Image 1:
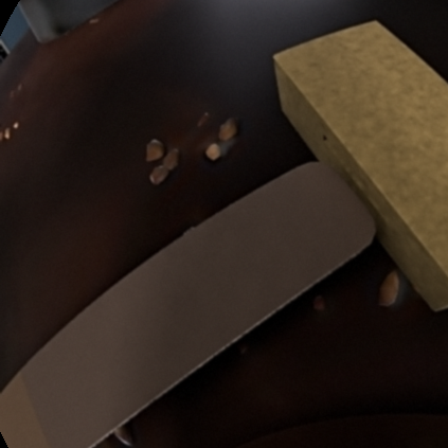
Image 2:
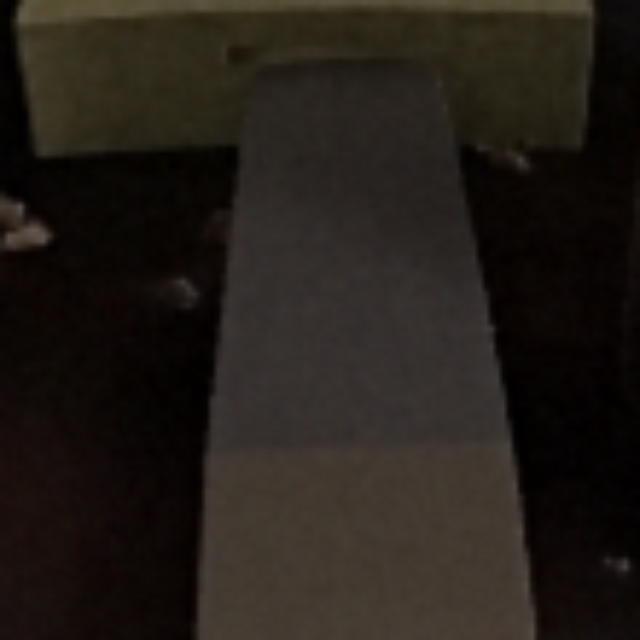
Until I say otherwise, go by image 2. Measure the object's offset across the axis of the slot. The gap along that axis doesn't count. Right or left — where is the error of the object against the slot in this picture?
Right
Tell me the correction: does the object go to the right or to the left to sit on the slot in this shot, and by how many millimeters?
To the left, 3.2 millimeters
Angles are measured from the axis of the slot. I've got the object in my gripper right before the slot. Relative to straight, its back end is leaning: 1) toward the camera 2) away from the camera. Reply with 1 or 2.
1
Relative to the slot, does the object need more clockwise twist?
Yes.
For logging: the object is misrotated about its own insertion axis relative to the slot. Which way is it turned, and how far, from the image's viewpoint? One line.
counterclockwise 2 degrees
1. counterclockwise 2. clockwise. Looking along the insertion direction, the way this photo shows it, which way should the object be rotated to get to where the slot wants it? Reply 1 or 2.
2
